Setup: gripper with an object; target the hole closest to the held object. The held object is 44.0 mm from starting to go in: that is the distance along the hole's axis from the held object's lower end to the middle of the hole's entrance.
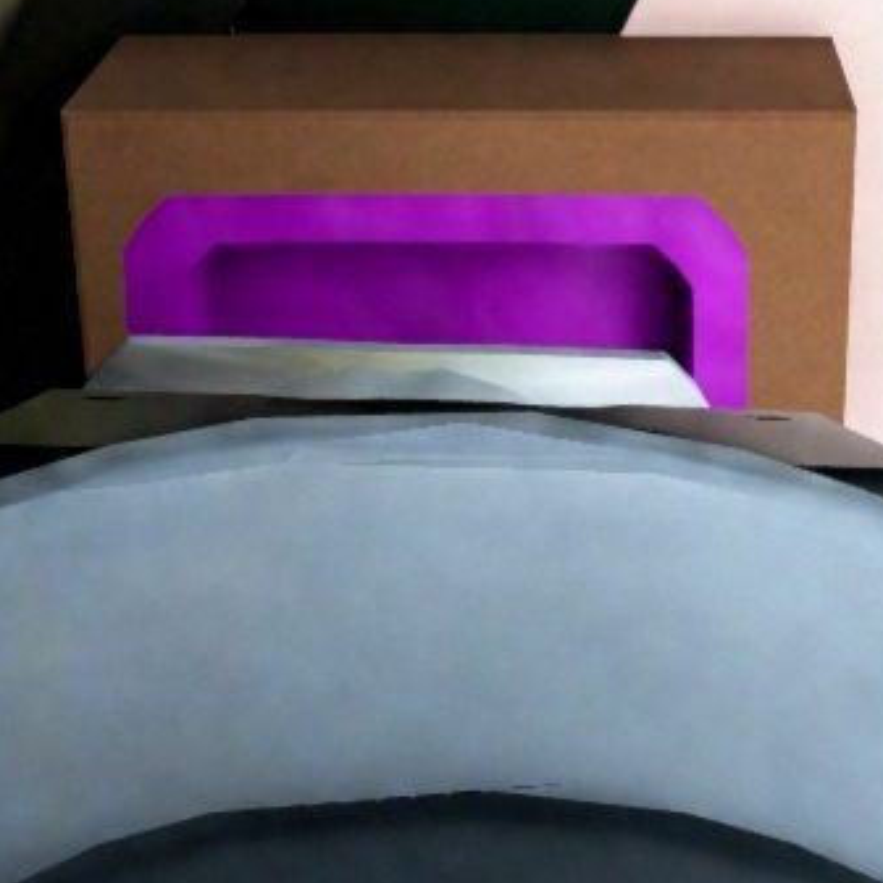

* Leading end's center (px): [393, 598]
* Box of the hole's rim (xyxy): [172, 241, 696, 668]
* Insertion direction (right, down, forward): [0.01, -0.37, 0.93]
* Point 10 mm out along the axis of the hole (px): [433, 506]
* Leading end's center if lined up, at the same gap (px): [402, 683]
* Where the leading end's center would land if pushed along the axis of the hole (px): [434, 390]
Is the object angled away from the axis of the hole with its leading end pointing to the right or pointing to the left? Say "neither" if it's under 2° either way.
Left
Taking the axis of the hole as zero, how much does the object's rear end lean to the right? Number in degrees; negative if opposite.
4
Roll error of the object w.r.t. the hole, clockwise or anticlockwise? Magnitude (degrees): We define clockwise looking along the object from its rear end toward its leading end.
Clockwise, 4°
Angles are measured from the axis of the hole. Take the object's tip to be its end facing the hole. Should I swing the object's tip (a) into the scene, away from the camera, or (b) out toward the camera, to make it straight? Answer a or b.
b
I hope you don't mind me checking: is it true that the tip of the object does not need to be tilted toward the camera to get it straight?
No
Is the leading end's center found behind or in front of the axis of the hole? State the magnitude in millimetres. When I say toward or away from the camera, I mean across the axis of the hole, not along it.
In front, 8.1 mm
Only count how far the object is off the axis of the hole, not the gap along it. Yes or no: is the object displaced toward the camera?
Yes
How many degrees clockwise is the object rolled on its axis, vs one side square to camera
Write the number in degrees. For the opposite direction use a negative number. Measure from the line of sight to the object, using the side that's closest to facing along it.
-1
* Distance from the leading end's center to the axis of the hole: 8.3 mm
